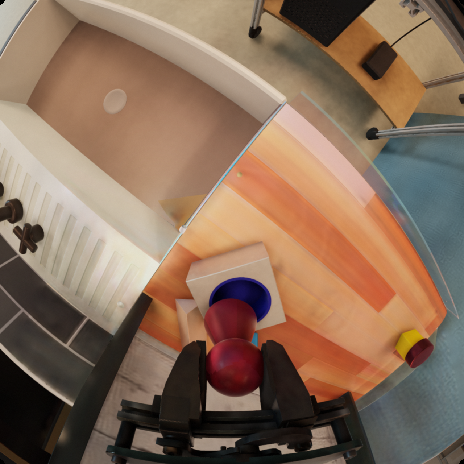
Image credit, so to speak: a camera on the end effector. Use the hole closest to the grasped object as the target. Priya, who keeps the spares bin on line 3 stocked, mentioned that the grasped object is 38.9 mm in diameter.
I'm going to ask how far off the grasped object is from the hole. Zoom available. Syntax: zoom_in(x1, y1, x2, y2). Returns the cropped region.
zoom_in(130, 224, 370, 464)
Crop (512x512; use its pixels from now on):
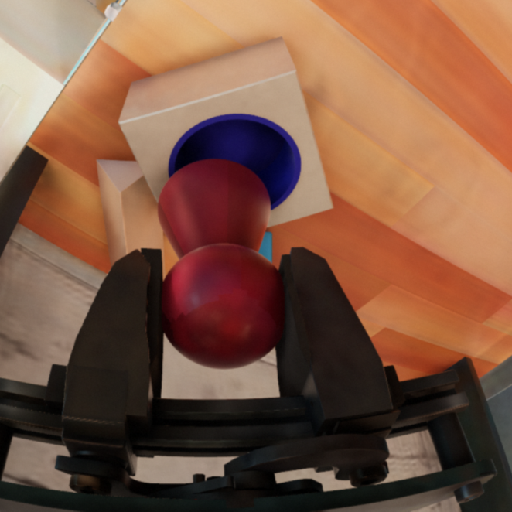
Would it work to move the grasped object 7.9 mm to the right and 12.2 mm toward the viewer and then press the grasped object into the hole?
No. Swing the grasped object's back end 14 degrees away from the viewer, pivoting on its leading end. Then make that move, and slide it straight in.
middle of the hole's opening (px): (235, 171)
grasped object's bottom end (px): (214, 208)
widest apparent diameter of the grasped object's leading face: 112 px
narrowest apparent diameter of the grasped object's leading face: 98 px
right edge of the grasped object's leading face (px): (269, 204)
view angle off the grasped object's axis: 26 degrees
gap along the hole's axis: 5.3 mm
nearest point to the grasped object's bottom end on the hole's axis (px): (235, 180)
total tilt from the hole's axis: 14 degrees
